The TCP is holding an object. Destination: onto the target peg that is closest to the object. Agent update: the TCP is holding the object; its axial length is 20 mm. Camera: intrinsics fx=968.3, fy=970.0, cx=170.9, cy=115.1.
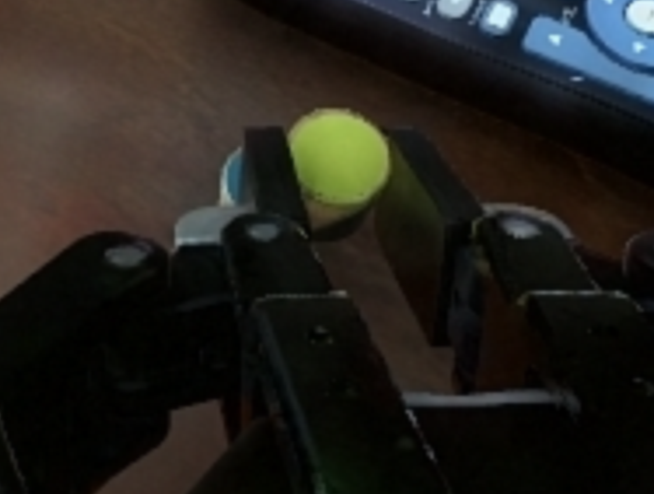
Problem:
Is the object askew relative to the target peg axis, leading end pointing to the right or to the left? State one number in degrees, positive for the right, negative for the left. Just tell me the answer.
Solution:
-3
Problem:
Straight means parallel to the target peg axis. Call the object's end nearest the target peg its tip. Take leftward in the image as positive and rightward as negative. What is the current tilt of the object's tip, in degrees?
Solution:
3°
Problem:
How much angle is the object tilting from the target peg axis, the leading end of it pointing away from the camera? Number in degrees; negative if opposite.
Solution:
8
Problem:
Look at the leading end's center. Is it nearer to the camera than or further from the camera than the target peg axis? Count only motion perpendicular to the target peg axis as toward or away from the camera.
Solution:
Nearer
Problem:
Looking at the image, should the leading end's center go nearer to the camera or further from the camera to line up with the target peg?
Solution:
Further
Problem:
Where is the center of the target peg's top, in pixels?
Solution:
x=269, y=176
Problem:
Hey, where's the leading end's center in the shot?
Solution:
x=321, y=197
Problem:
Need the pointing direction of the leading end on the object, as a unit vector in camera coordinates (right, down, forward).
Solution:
[-0.02, 0.45, 0.89]
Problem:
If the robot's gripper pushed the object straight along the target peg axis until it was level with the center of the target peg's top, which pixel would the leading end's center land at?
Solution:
x=319, y=203
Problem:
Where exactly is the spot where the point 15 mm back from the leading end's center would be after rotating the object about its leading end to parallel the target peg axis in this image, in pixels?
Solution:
x=331, y=154
